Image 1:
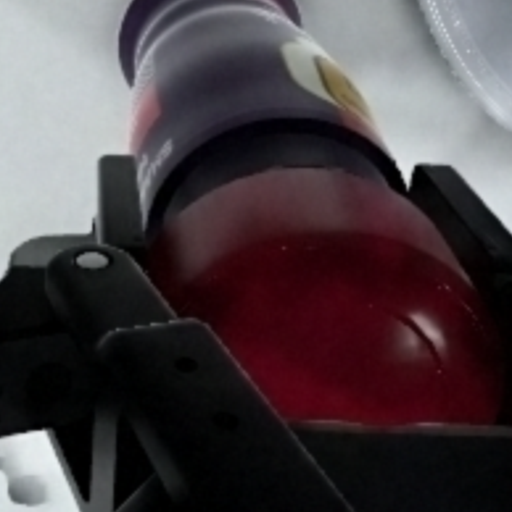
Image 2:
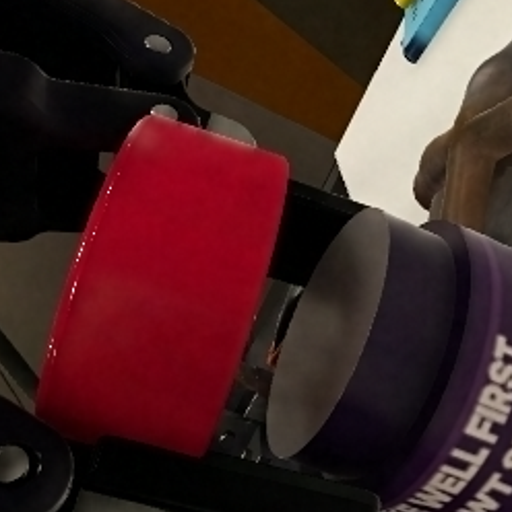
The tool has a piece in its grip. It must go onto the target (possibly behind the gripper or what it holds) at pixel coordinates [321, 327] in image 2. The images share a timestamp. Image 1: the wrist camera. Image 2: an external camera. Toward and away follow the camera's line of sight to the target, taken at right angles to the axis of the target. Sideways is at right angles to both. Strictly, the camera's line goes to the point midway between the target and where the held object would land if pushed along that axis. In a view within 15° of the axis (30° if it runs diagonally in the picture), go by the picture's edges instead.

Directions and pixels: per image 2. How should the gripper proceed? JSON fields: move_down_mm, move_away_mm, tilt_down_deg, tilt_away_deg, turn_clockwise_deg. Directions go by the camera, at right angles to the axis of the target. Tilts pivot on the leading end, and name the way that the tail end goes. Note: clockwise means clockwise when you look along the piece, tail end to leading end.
{"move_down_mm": -3.3, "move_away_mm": 0.3, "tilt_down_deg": -5, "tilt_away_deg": -3, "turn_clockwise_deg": 0}
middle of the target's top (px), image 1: [290, 273]
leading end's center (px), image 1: [291, 315]
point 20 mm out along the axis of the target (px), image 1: [317, 350]
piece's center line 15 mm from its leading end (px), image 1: [310, 374]
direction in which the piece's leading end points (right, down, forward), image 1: [0.04, -0.37, 0.93]
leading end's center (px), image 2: [233, 316]
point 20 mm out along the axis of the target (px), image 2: [203, 281]
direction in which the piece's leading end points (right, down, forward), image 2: [0.93, 0.30, 0.21]
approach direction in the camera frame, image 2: [0.89, 0.37, 0.25]
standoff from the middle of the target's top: 14 mm
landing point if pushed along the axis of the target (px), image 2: [314, 347]
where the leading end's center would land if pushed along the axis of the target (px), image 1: [274, 264]
